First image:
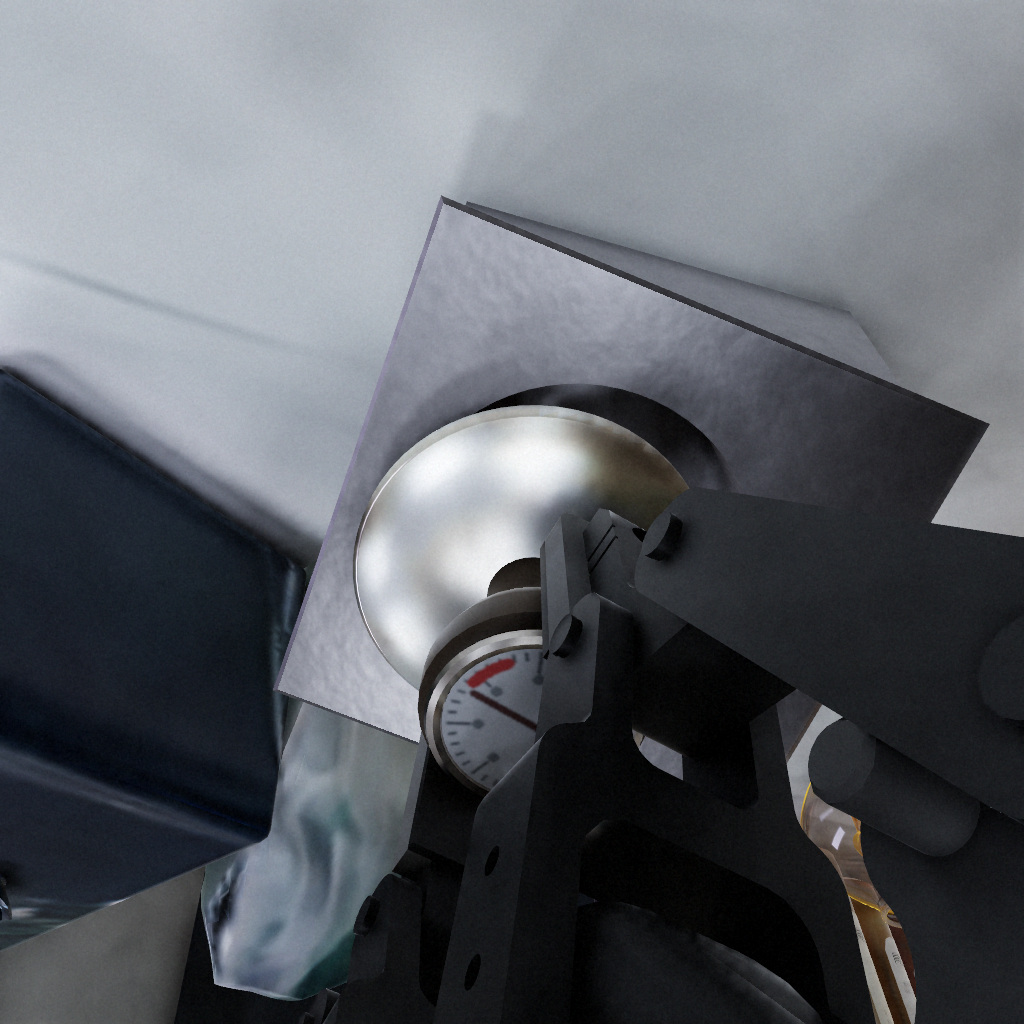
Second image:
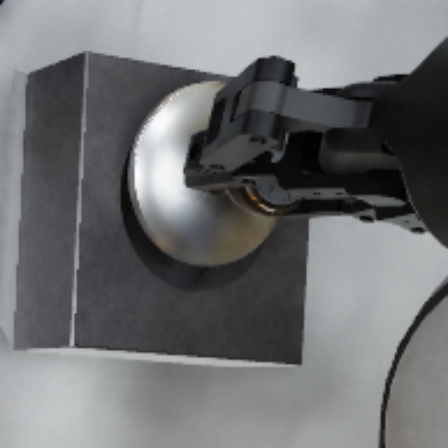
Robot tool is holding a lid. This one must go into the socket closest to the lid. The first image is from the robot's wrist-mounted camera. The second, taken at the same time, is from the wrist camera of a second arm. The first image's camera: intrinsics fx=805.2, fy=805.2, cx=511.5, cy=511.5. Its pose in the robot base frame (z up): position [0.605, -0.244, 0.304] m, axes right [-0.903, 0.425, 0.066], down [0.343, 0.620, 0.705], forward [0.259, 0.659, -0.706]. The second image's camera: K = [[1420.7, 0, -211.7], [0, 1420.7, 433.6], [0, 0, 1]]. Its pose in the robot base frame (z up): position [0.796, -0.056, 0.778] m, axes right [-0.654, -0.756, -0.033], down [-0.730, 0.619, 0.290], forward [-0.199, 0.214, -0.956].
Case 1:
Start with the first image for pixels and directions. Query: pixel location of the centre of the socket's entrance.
(573, 561)
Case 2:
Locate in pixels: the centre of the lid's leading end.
(532, 576)
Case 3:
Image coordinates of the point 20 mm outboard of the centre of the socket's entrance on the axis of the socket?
(574, 599)
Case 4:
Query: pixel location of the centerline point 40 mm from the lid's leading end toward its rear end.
(533, 696)
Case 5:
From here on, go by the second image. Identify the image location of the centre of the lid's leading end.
(208, 175)
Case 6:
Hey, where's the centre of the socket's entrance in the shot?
(198, 198)
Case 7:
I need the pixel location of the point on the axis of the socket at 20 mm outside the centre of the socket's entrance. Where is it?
(231, 192)
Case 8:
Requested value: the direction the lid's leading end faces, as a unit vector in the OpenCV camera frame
[-0.30, -0.11, 0.95]
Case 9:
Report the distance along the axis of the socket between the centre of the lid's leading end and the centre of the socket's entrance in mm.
9.3 mm
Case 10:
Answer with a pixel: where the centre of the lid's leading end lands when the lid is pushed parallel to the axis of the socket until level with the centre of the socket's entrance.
(193, 178)
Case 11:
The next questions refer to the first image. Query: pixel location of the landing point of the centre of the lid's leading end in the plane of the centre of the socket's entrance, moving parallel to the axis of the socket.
(533, 560)
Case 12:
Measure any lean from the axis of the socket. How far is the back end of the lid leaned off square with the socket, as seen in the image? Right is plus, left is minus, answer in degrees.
3°
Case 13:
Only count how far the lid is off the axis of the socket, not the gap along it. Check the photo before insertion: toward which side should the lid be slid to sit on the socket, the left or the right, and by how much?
The right, 8.5 mm
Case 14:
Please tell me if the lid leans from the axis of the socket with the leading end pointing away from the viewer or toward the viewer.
Toward
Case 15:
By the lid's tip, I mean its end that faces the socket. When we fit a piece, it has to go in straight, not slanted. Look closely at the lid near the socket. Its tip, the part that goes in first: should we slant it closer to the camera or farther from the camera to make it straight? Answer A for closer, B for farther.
B
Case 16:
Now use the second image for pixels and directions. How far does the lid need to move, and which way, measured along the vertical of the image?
8.5 mm toward the bottom
